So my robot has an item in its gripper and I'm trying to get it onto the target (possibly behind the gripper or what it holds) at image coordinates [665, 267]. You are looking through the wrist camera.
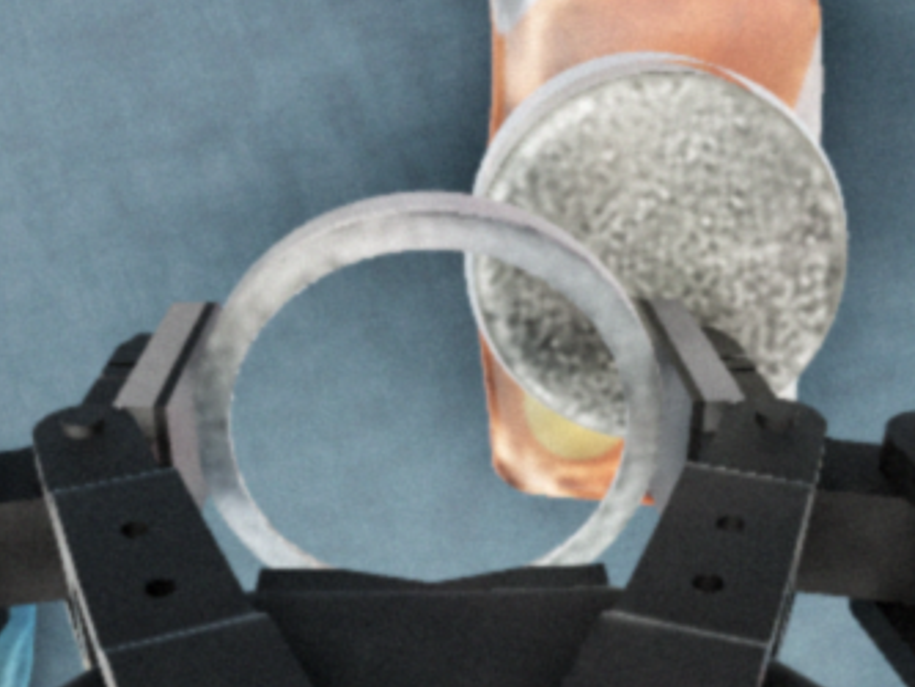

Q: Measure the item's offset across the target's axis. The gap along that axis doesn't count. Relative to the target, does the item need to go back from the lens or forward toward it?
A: Forward toward the lens, 13.1 mm.
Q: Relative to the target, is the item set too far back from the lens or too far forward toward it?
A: Too far back from the lens, 13.1 mm.
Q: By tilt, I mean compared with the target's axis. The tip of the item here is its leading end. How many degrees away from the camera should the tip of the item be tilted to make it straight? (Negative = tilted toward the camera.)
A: 6°
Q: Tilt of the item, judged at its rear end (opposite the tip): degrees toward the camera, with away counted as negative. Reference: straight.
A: -6°
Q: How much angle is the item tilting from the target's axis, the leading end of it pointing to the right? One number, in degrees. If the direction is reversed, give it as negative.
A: -5
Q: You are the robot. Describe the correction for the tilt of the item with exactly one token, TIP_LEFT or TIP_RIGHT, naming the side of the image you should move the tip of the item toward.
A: TIP_RIGHT
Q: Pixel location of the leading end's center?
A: (428, 410)
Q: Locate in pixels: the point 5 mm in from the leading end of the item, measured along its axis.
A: (428, 428)
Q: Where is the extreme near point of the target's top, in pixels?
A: (649, 74)
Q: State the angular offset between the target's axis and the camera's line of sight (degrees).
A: 17 deg
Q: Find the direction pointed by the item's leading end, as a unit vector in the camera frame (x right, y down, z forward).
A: [0.02, -0.29, 0.96]
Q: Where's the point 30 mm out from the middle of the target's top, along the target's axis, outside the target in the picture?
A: (699, 333)
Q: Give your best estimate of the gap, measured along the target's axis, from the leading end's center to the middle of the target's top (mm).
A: 13.6 mm
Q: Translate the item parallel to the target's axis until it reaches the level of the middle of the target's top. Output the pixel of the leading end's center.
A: (435, 375)
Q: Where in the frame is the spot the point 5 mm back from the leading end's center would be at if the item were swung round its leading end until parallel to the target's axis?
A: (425, 425)
